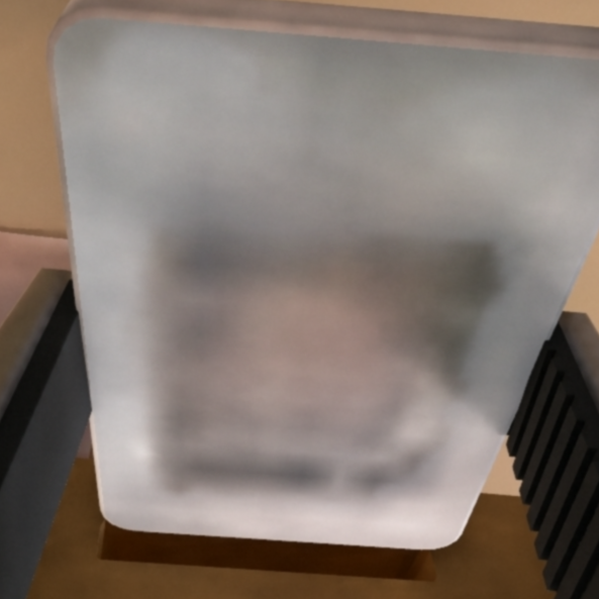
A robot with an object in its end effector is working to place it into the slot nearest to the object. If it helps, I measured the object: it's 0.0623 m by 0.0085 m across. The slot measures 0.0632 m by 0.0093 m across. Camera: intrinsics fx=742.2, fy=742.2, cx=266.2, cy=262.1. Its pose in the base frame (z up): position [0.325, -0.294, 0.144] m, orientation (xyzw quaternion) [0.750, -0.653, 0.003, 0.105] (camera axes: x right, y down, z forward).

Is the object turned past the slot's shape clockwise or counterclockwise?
clockwise
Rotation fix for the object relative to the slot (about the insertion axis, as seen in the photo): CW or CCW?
CCW
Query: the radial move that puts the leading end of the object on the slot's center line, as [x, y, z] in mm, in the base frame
[0.0, -0.2, 0.0]
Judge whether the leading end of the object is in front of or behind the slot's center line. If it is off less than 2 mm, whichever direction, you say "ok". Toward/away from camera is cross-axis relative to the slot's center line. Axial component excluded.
ok
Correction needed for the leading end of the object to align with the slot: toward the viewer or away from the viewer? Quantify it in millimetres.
0.1 mm away
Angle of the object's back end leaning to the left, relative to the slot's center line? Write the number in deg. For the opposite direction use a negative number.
5
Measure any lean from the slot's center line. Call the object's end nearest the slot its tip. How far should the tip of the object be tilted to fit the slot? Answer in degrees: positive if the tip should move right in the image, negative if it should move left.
-5°
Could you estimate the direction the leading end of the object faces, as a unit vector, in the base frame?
[-0.85, -0.13, -0.51]
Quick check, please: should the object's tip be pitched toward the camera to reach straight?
Yes
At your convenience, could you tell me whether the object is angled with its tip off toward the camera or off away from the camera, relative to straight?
Away
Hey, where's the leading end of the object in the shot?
(279, 521)
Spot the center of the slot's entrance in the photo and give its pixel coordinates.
(271, 547)
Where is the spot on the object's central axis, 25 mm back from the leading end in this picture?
(293, 435)
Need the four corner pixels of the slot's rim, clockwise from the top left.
(102, 513), (426, 538), (438, 582), (95, 559)
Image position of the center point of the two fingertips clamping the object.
(306, 325)
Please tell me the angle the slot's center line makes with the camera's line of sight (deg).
36
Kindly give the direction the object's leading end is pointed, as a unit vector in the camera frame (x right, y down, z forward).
[-0.08, 0.77, 0.63]
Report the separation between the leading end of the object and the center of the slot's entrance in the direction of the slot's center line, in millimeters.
8.0
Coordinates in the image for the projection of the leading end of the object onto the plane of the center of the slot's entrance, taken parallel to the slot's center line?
(270, 548)
